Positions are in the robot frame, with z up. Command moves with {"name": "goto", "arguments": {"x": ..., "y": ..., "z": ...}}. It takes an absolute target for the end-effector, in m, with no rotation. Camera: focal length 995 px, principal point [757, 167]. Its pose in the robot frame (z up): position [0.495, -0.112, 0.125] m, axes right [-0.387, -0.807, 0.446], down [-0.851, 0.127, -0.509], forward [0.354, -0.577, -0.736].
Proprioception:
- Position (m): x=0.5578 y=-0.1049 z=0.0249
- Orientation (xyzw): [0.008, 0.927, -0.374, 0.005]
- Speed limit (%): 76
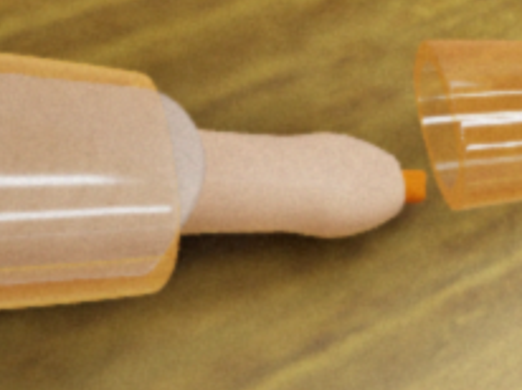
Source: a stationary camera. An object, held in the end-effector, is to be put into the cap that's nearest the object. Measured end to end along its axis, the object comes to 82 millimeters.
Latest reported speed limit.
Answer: 76%

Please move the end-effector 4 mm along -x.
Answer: {"name": "goto", "arguments": {"x": 0.5538, "y": -0.1049, "z": 0.0249}}
